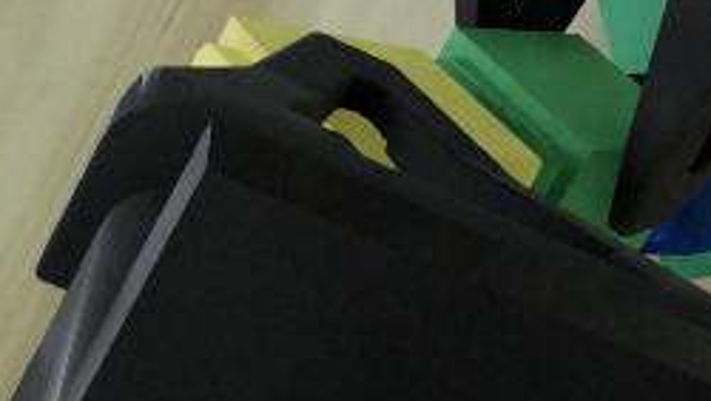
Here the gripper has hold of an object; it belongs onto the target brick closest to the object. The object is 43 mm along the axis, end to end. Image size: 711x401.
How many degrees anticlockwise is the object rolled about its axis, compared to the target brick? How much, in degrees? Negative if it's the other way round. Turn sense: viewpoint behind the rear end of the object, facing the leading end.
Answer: 5.7
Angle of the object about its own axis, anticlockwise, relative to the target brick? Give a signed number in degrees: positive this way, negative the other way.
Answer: 5.7
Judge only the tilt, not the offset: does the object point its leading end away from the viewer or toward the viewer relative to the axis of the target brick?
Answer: Toward
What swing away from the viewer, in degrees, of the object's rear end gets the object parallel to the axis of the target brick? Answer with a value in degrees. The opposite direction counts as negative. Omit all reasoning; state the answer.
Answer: -6.5
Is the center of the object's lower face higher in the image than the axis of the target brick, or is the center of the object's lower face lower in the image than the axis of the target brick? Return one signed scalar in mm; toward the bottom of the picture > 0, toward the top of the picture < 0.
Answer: 3.4
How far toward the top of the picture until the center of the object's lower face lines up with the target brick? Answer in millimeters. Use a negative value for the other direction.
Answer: 3.4
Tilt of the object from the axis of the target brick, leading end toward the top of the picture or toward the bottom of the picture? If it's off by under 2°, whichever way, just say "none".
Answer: Down
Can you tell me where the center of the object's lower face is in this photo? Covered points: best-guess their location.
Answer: (437, 190)
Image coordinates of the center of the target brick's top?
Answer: (452, 167)
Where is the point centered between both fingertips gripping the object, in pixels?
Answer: (306, 154)
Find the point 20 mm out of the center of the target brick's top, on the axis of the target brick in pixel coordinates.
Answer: (367, 172)
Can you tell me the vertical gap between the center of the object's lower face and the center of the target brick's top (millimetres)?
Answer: 3.5 mm
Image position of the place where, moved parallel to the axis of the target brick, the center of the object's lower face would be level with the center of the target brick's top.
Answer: (451, 189)
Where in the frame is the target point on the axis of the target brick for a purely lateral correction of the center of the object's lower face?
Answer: (438, 168)
